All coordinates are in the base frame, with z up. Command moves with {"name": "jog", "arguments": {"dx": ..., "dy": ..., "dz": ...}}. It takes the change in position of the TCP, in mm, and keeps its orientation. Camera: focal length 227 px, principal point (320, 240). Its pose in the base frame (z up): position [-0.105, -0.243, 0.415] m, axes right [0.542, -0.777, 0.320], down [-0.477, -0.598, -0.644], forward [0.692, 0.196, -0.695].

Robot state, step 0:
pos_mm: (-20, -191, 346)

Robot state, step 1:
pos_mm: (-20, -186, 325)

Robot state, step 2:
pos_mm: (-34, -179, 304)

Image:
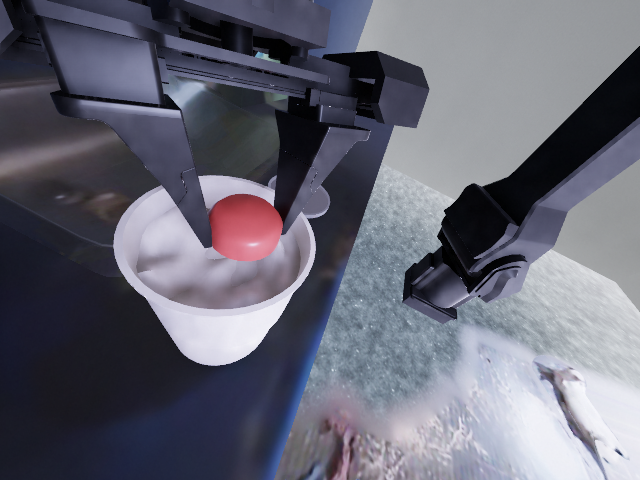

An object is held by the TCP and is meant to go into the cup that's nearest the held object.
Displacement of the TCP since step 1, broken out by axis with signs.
(-14, 7, -21)
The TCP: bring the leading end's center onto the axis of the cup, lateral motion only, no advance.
{"name": "jog", "arguments": {"dx": -3, "dy": 9, "dz": 0}}
